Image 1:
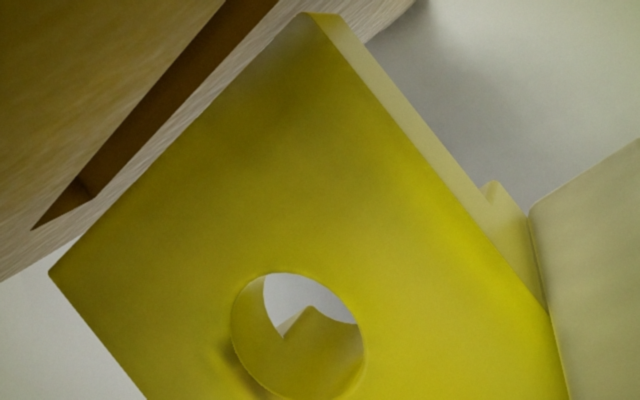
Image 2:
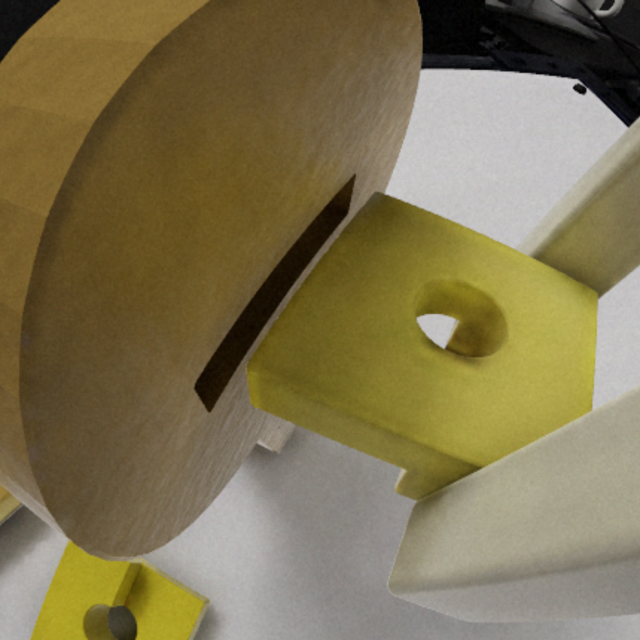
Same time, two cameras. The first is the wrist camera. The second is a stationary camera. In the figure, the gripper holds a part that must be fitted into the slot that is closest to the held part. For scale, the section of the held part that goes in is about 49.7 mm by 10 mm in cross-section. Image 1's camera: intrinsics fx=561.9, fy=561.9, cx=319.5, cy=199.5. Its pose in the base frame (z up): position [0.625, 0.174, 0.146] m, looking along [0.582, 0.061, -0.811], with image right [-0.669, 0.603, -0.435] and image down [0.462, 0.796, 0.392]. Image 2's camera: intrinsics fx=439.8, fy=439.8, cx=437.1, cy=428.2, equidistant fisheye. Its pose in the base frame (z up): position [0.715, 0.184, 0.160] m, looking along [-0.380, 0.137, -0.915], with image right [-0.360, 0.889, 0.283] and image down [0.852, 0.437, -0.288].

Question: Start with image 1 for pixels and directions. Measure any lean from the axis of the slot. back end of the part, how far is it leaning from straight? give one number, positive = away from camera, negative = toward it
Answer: -4°
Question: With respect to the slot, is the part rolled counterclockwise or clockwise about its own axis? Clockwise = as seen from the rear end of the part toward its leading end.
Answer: Clockwise
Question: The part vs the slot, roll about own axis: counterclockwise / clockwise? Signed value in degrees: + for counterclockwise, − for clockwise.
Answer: -9
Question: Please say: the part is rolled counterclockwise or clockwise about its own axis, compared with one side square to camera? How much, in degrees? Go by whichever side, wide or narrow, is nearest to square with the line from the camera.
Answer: Counterclockwise, 35 degrees
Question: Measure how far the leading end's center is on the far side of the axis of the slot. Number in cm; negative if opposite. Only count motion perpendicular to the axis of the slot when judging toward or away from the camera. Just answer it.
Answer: -0.3
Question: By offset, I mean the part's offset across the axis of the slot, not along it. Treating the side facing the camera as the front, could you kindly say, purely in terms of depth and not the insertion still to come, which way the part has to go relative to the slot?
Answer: Toward the back
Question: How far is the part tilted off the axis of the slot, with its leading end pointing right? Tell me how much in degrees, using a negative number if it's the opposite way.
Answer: -1
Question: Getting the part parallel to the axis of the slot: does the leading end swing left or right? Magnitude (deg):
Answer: Right, 1 degree
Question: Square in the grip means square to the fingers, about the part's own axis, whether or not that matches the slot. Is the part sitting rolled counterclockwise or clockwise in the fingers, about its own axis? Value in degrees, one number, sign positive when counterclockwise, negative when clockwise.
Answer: 0
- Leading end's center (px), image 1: (176, 155)
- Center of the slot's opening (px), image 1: (146, 121)
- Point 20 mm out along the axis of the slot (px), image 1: (245, 249)
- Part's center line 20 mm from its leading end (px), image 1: (280, 285)
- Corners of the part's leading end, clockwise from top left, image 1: (302, 6), (337, 9), (97, 247), (43, 274)
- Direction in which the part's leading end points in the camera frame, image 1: [-0.62, -0.78, 0.00]
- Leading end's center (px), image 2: (318, 277)
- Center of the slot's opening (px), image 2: (283, 278)
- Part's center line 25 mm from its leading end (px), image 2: (451, 332)
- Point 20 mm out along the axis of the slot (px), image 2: (384, 325)
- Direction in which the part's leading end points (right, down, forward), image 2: [-0.92, -0.38, -0.13]
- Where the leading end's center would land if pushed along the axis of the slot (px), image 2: (289, 264)
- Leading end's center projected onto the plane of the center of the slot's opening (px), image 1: (145, 115)
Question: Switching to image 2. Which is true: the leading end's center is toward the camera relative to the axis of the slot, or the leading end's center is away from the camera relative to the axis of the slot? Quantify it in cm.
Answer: 0.0 cm
